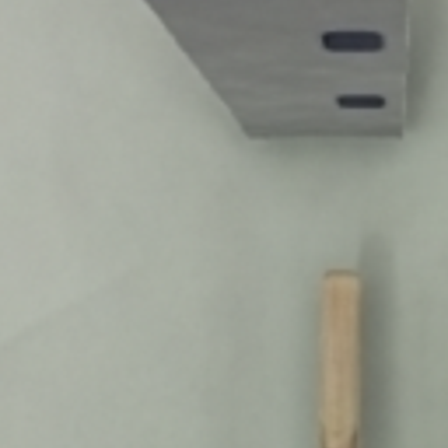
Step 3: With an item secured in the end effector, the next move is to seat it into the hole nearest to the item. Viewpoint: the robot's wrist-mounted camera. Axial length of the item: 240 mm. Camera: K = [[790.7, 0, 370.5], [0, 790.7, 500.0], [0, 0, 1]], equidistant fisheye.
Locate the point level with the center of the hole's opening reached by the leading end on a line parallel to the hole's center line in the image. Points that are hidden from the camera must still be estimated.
(345, 104)
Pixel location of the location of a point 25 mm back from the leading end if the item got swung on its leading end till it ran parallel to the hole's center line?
(339, 402)
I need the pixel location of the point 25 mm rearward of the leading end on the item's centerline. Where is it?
(339, 402)
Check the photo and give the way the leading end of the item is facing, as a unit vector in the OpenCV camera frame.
[0.01, -0.98, -0.19]
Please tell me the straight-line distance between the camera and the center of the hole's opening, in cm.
15.6 cm
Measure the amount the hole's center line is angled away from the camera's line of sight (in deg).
73°
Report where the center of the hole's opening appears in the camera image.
(361, 102)
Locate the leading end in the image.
(341, 271)
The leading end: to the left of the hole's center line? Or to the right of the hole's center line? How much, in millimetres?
Left, 3.0 mm
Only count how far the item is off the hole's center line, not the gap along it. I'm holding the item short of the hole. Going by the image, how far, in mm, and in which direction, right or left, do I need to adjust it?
3.0 mm, right
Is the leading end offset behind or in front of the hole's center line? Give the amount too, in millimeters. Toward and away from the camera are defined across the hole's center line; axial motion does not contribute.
Unclear from this view: probably between 3.0 mm in front and 7.0 mm behind. I'd look again from closer, or from another side.
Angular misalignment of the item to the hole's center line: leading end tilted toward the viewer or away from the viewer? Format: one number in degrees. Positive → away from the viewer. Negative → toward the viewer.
+1
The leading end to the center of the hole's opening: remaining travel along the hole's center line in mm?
33.4 mm
